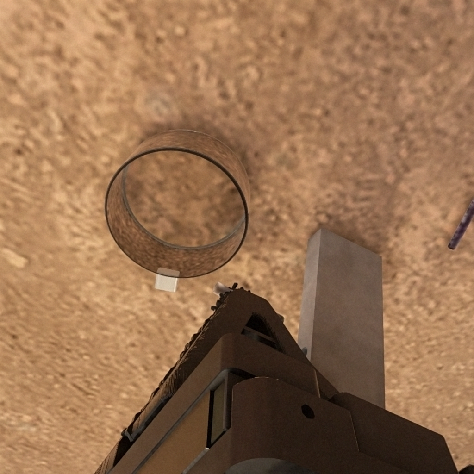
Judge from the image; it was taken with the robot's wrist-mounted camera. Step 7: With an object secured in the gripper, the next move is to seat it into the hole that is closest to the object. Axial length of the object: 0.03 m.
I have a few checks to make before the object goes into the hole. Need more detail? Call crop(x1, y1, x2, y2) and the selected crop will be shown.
crop(270, 270, 370, 370)
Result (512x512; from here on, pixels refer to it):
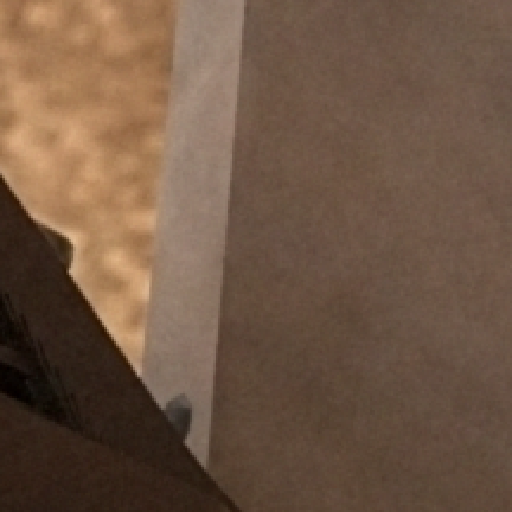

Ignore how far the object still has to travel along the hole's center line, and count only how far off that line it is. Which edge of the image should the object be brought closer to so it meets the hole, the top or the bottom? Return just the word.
bottom

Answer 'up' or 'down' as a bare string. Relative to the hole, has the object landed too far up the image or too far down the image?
up

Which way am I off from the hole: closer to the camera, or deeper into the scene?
Closer to the camera.

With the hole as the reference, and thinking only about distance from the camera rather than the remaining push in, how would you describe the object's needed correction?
Further from the camera
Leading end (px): x=60, y=266
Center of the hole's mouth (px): x=173, y=426
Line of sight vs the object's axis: 67.0°
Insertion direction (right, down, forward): [0.88, 0.40, 0.26]
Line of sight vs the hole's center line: 62.0°
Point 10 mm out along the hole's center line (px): x=62, y=383
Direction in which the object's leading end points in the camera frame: [0.85, 0.48, 0.23]

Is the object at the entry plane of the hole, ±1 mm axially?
No
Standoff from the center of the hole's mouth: 1.46 cm
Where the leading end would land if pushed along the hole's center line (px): x=222, y=333
